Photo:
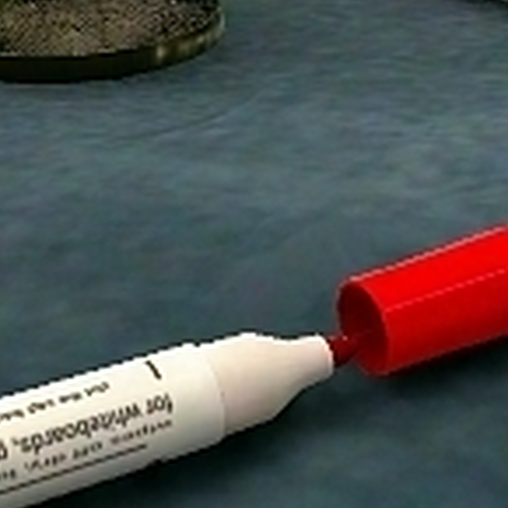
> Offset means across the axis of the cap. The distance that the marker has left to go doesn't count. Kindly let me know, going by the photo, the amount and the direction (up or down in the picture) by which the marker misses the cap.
Down, 2.2 mm

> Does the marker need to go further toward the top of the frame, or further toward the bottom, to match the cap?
Further toward the top
